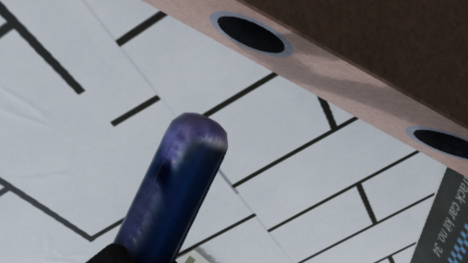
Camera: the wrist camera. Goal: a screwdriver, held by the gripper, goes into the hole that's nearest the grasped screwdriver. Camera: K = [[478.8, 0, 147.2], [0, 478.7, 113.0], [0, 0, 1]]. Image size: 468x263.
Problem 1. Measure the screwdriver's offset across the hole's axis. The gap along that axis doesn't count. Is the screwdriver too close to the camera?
No.
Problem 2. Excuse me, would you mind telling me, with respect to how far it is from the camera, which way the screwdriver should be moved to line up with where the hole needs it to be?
Nearer the camera
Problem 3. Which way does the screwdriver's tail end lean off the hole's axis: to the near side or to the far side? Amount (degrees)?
4° to the far side
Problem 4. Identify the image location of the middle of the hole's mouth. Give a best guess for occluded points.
(250, 35)
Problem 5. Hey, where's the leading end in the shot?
(207, 117)
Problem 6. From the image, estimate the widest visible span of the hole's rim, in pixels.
73
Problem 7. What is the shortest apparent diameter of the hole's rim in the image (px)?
24
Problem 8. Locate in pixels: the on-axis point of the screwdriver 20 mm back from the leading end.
(169, 196)
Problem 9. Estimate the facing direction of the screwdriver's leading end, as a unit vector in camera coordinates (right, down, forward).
[0.43, -0.90, 0.02]
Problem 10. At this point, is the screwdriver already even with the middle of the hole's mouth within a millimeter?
no
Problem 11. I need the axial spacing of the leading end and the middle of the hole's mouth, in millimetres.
20.0
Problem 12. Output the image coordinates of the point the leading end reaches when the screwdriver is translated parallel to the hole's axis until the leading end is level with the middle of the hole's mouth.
(244, 41)
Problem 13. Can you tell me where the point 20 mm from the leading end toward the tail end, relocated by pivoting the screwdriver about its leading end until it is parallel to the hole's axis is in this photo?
(168, 196)
